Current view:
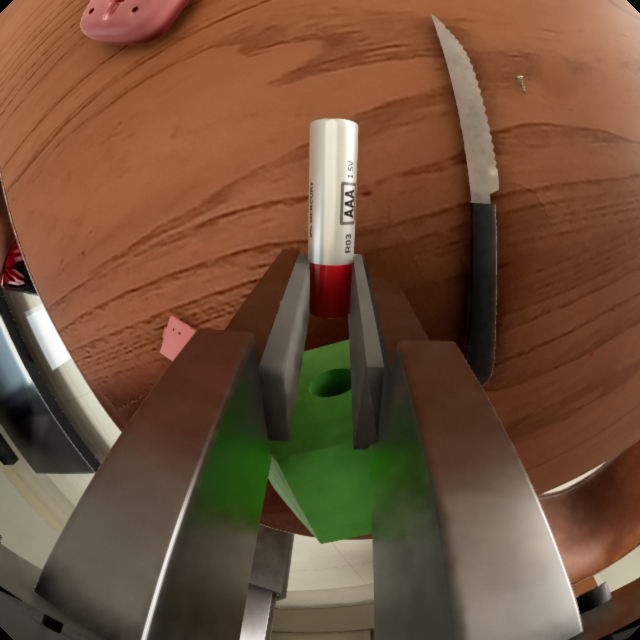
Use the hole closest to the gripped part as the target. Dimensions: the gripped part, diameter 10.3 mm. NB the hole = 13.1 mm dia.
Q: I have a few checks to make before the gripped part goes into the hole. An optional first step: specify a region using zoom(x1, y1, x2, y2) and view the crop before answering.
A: zoom(200, 170, 510, 480)
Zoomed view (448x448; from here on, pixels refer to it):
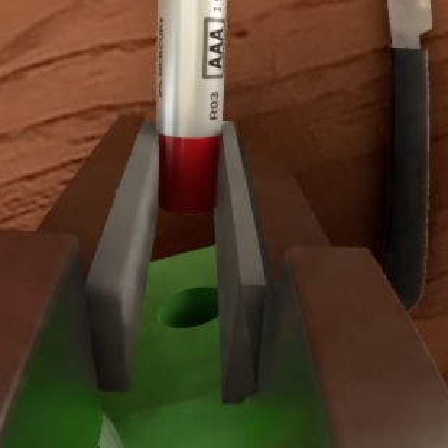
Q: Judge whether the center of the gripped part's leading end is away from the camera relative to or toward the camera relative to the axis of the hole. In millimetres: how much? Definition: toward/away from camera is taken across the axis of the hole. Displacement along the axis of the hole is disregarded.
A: away, 2.1 mm
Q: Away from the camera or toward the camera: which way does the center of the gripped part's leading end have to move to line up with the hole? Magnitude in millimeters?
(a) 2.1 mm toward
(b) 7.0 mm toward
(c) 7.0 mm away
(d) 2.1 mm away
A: a
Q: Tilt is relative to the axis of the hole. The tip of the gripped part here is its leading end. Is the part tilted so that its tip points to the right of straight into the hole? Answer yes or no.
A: no
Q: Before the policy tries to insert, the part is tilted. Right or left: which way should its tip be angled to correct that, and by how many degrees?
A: Right, 15 degrees
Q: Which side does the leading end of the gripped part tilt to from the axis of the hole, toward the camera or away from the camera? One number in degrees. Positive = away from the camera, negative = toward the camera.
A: 5
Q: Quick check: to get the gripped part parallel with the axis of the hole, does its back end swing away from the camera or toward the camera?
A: away
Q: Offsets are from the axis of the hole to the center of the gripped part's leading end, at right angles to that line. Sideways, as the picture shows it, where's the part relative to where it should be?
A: Too far right
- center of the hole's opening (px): (192, 306)
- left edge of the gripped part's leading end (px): (155, 210)
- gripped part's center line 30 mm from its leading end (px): (191, 23)
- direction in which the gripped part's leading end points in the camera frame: [-0.02, 0.92, 0.40]
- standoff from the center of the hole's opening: 16.9 mm
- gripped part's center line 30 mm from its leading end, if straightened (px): (138, 31)
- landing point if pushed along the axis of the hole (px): (208, 295)
